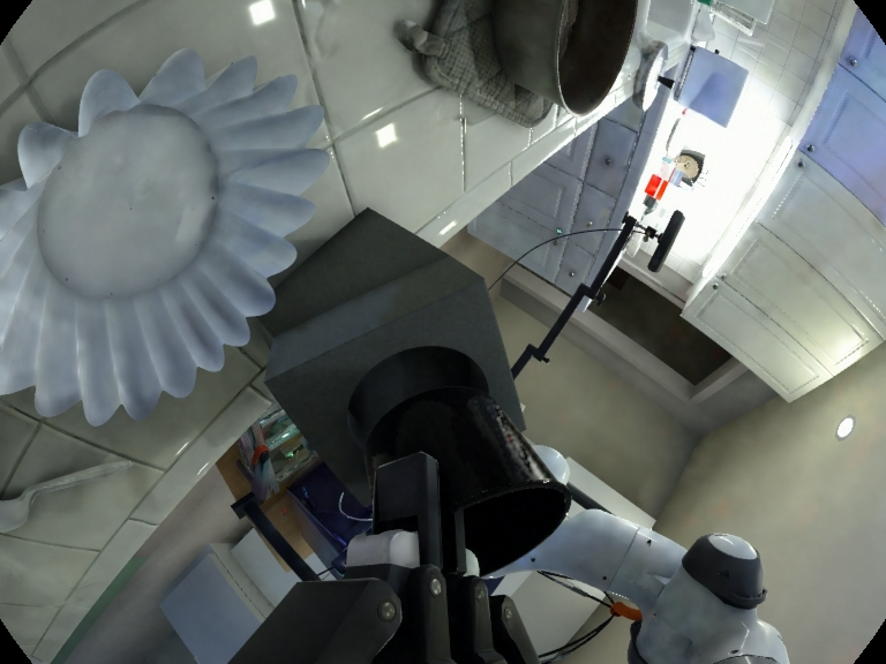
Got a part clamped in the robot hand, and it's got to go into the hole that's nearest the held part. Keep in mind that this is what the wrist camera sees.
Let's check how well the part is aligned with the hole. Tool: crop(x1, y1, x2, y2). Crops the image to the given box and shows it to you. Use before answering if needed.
crop(250, 250, 550, 550)
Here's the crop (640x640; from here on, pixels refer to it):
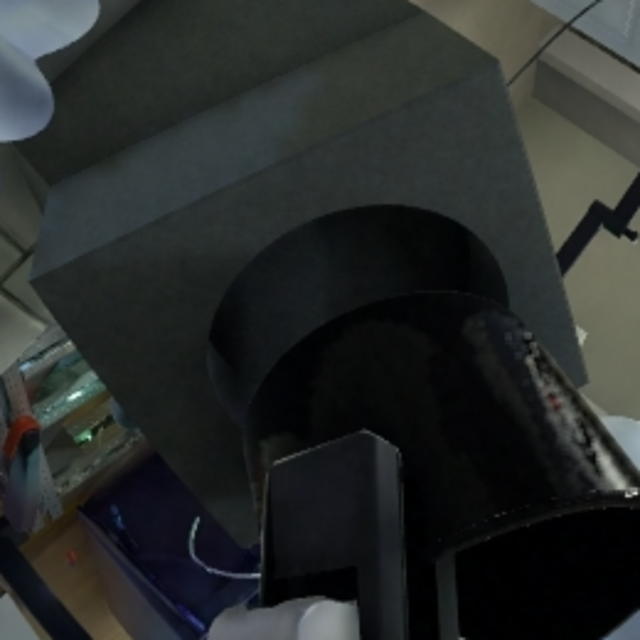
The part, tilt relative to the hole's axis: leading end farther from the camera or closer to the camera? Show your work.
Leading end at x=394, y=406
50 mm back along its center line: x=477, y=587
If it were straight, that would be at x=474, y=575
The difference has a component of 12.8 px farther from the camera
At about 2.69 px/mm, that's 12.8 / 2.69 = 4.8 mm
Its tail end leans asin(4.8 / 50) = 6° that way, so its leading end points closer to the camera
Answer: closer
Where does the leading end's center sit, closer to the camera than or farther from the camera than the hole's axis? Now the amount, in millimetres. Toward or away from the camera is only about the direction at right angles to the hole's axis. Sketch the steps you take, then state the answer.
Leading end at x=394, y=406, hole at x=364, y=345
Gap along the axis ≈ 14.6 mm
Pushed straight in, it lands at x=376, y=368
Its miss has a component of 25.1 px farther from the camera
Scale that way ≈ 3.16 px/mm
Offset = 25.1 / 3.16 = 7.9 mm
Answer: farther, 7.9 mm
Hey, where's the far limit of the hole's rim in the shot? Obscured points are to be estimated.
x=409, y=442
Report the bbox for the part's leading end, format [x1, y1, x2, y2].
[244, 286, 530, 500]
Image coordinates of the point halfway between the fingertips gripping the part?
x=358, y=473
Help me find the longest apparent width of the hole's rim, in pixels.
311 px
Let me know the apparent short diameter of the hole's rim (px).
241 px
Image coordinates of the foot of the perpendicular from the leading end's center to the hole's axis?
x=382, y=384
